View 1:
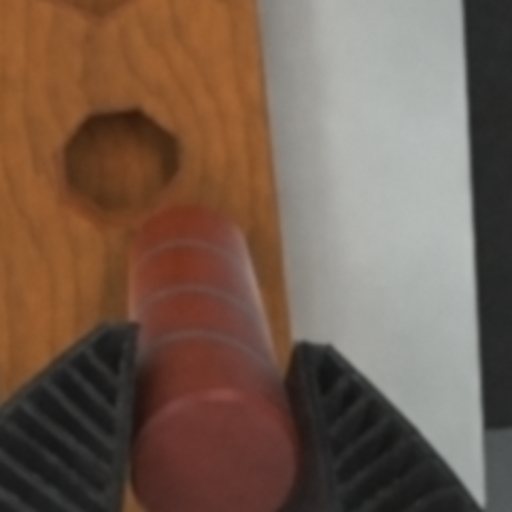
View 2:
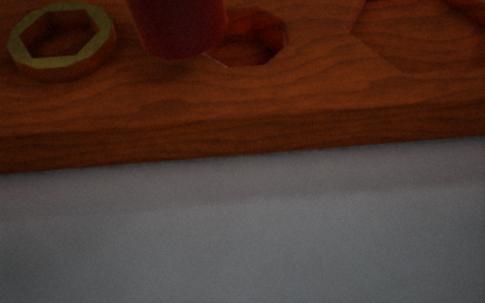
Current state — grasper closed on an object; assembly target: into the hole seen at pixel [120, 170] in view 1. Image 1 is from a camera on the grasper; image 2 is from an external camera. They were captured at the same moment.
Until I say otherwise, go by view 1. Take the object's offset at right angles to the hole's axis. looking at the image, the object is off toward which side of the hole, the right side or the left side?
the right side
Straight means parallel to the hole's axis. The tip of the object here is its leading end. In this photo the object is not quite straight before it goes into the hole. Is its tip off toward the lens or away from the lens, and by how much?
Toward the lens, 6°
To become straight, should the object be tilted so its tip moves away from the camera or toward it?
It should be tilted so its tip moves away from the camera.
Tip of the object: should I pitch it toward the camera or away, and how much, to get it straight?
Away, 6°
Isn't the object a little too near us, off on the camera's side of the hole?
No
